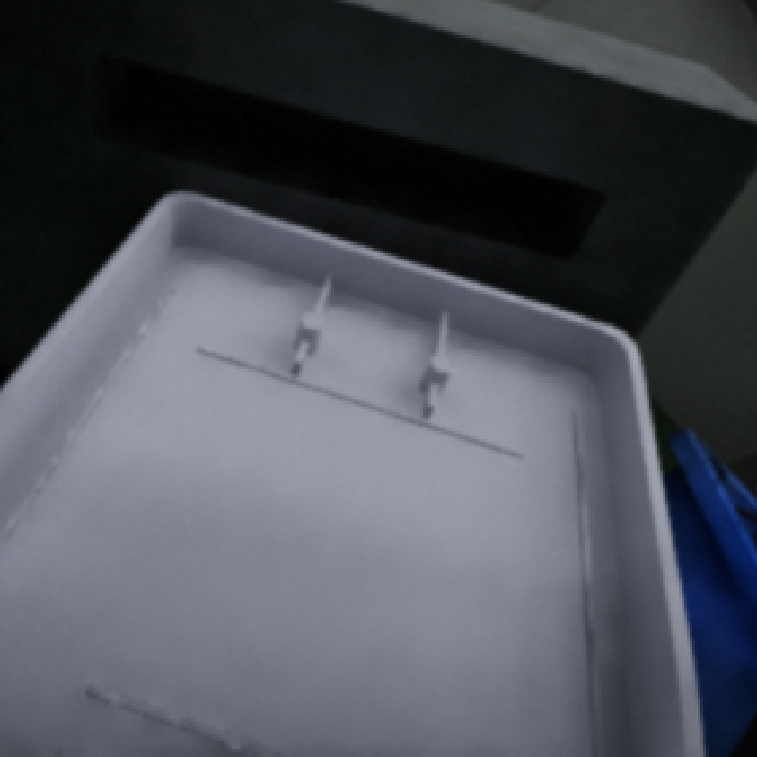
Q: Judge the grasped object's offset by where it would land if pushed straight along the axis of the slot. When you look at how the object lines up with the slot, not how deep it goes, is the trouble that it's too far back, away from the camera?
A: Yes

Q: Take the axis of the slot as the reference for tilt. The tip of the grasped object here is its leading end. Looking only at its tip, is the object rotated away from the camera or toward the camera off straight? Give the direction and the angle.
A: Toward the camera, 5.1°

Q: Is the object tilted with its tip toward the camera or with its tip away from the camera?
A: It's tilted 5.1° with its tip toward the camera.

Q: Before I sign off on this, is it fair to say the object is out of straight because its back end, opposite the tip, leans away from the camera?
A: Yes

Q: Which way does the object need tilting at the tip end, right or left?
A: Left

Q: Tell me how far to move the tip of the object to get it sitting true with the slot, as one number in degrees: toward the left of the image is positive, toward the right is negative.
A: 9.7°

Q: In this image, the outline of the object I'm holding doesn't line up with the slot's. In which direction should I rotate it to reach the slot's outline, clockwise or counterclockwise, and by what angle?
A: Clockwise, 2.0°.

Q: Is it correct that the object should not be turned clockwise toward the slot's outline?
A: No

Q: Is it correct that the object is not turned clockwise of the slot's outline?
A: Yes

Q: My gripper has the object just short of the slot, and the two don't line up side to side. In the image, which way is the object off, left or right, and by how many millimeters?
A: Right, 6.4 mm

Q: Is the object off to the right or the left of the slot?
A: It's off to the right.

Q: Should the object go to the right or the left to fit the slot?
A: It should go to the left.
